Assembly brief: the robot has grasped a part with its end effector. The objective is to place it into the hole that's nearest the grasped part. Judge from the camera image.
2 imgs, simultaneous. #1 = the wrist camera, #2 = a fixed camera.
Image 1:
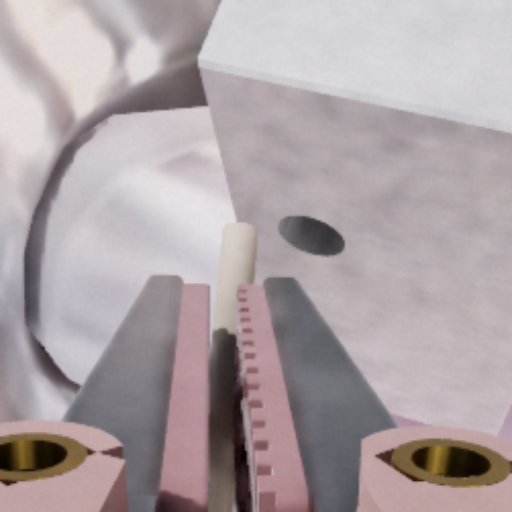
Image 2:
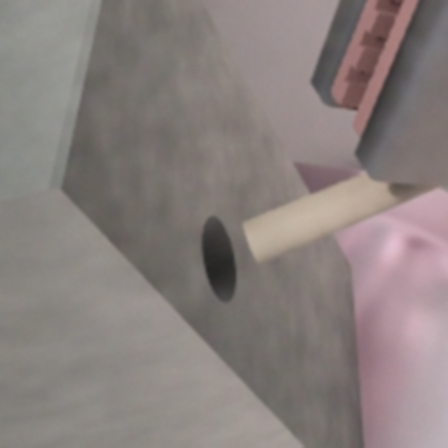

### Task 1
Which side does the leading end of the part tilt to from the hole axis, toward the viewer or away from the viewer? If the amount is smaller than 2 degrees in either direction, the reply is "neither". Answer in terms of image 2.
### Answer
Toward
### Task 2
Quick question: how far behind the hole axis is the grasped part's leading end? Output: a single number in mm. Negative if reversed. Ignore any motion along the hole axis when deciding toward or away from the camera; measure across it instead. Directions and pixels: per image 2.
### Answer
-13
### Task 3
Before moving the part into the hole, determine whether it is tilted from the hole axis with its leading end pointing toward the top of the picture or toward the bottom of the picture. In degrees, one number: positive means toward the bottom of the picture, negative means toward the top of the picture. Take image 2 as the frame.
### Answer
+9.3
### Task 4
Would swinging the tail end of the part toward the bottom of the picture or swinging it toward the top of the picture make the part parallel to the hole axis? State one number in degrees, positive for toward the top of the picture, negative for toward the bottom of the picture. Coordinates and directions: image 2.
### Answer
-9.3
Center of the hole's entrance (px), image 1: (311, 236)
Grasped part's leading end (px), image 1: (240, 231)
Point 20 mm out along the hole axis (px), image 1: (265, 360)
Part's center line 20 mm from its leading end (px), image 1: (226, 375)
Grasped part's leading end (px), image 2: (251, 243)
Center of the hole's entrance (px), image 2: (219, 258)
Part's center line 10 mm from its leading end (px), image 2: (346, 203)
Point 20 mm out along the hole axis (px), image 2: (391, 214)
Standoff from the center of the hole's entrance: 8 mm
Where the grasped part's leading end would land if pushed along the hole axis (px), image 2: (176, 263)
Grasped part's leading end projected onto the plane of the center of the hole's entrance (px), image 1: (259, 182)
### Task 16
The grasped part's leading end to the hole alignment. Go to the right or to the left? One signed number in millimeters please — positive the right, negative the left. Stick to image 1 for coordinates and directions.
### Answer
+9
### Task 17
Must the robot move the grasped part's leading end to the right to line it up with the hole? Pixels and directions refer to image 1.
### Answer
Yes
